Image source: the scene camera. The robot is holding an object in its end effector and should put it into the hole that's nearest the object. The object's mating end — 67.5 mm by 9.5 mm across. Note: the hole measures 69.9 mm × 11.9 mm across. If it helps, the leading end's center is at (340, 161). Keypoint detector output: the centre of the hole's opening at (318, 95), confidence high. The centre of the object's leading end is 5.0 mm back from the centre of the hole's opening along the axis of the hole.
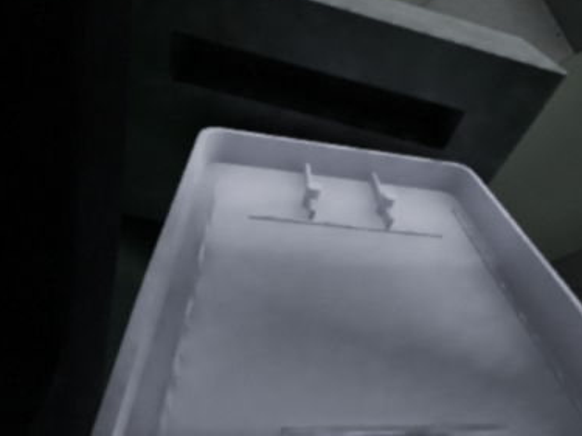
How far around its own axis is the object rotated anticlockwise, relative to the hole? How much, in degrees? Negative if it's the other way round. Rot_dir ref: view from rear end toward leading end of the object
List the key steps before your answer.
Across its leading end, its midline runs from (204, 142) to (458, 178)
Matched to the hole, that would run from (204, 138) to (457, 181)
So it's rolled about 2° anticlockwise
Answer: 2
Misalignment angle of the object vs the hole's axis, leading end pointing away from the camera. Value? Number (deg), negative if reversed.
3
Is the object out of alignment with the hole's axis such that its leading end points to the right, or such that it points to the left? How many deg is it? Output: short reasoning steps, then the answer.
Leading end at (340, 161)
50 mm back along its center line: (401, 378)
If it were straight, that would be at (340, 389)
The difference has a component of 59.3 px to the right
At about 7.72 px/mm, that's 59.3 / 7.72 = 7.7 mm
Its rear end leans asin(7.7 / 50) = 9° that way, so its leading end points to the left
Answer: left, 9°
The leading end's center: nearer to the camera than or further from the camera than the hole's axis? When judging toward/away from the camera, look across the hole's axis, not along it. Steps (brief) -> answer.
Leading end at (340, 161), hole at (318, 95)
Gap along the axis ≈ 5.0 mm
Pushed straight in, it lands at (341, 149)
Its miss has a component of 53.4 px further from the camera
Scale that way ≈ 3.45 px/mm
Offset = 53.4 / 3.45 = 15.5 mm
Answer: further
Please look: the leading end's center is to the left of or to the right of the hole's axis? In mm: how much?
right, 6.4 mm
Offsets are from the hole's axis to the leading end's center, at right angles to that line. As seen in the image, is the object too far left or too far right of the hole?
Too far right
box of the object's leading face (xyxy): [202, 124, 466, 191]
